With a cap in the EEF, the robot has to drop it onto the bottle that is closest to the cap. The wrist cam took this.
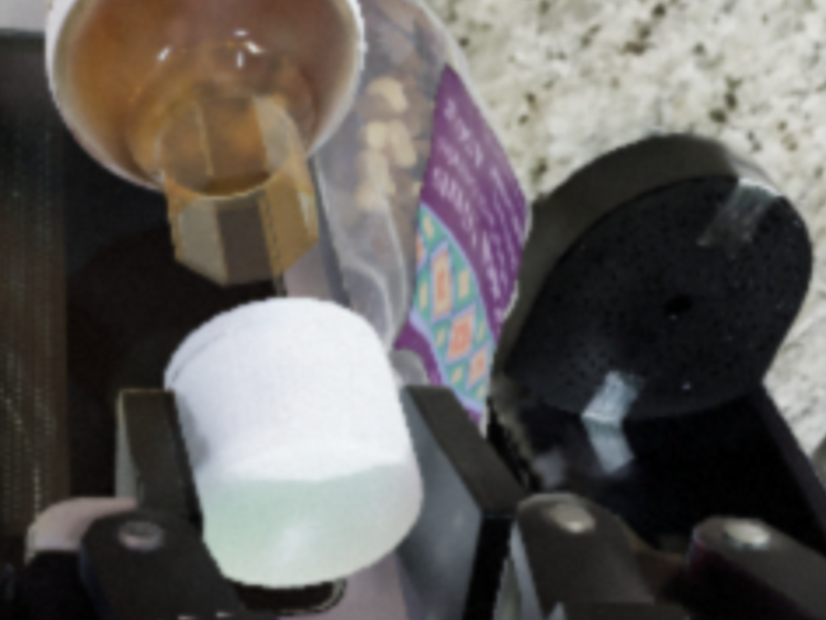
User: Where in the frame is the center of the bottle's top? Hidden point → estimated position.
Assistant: [245, 227]
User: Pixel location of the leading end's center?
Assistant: [274, 378]
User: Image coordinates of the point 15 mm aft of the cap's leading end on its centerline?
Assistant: [288, 465]
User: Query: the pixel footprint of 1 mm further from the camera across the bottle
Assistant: 4.8
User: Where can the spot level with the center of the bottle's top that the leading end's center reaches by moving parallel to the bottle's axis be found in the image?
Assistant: [236, 187]
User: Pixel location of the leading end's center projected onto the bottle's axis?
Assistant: [283, 419]
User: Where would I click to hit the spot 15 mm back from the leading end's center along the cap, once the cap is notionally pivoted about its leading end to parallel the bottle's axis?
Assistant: [290, 460]
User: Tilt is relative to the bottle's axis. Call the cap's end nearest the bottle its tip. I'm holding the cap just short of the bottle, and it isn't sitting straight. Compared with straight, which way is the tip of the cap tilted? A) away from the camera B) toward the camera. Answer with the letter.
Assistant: B
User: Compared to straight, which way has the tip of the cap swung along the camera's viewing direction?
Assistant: Toward the camera
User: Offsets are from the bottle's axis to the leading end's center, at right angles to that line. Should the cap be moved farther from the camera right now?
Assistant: Yes
